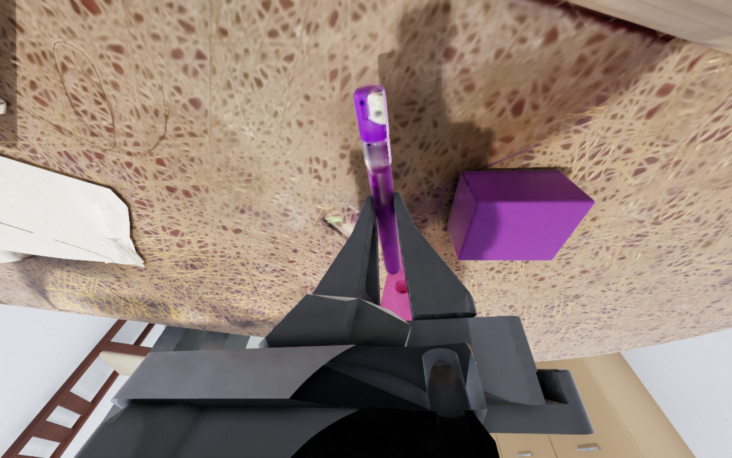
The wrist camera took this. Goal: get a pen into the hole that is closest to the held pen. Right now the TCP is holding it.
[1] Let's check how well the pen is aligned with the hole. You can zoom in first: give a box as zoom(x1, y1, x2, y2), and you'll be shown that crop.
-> zoom(350, 200, 460, 310)
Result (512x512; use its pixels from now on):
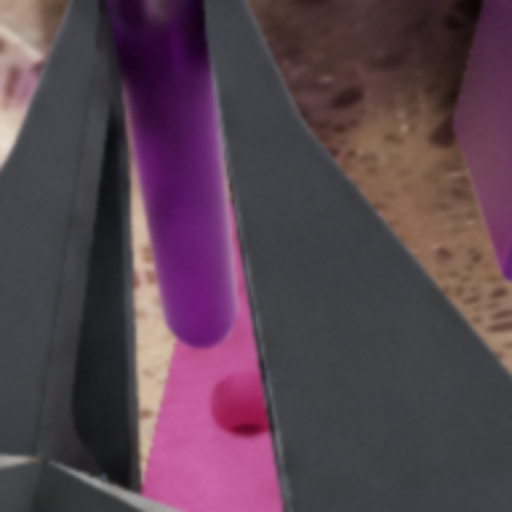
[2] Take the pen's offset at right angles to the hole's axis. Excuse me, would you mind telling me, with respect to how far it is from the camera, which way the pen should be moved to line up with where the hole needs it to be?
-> Farther from the camera
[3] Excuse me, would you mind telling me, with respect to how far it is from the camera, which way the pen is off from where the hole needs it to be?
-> Too near the camera
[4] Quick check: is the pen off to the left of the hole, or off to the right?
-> It's off to the left.
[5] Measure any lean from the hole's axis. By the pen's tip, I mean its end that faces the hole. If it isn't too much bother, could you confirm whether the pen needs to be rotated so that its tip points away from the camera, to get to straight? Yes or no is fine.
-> No
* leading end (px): x=202, y=322
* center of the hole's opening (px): x=246, y=403
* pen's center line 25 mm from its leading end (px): x=189, y=232
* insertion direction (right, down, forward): [0.16, 0.73, 0.66]
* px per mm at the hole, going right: 5.1
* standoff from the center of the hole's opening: 31.0 mm
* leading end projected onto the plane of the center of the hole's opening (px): x=215, y=421
